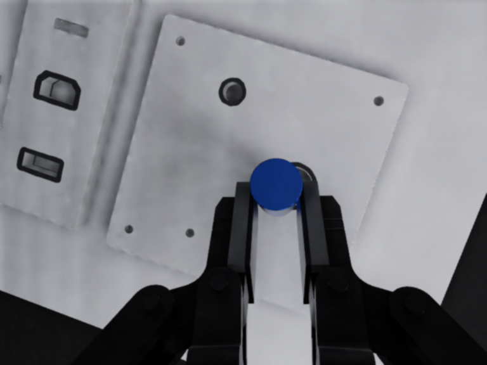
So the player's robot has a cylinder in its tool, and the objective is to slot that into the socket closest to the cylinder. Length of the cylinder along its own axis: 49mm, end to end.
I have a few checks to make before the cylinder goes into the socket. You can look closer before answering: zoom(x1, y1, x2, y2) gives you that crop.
zoom(170, 130, 320, 280)
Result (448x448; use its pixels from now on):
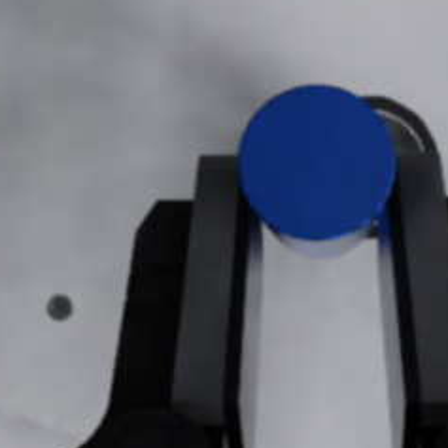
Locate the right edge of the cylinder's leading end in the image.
(377, 204)
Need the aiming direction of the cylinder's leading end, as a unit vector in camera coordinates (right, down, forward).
[0.09, 0.12, 0.99]
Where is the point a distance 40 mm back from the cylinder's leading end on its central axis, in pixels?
(317, 171)
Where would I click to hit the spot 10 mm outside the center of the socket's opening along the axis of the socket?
(365, 175)
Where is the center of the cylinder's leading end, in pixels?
(320, 202)
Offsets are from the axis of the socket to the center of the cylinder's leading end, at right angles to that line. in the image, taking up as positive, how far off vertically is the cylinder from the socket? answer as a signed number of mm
-4.2 mm
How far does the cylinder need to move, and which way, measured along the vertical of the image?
4.2 mm toward the top
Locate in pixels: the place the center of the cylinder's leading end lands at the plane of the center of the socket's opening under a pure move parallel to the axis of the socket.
(323, 194)
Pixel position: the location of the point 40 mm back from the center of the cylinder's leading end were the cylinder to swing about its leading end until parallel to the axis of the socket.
(301, 255)
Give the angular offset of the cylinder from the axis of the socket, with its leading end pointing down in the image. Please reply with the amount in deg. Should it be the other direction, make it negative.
13
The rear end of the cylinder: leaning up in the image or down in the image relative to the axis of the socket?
up
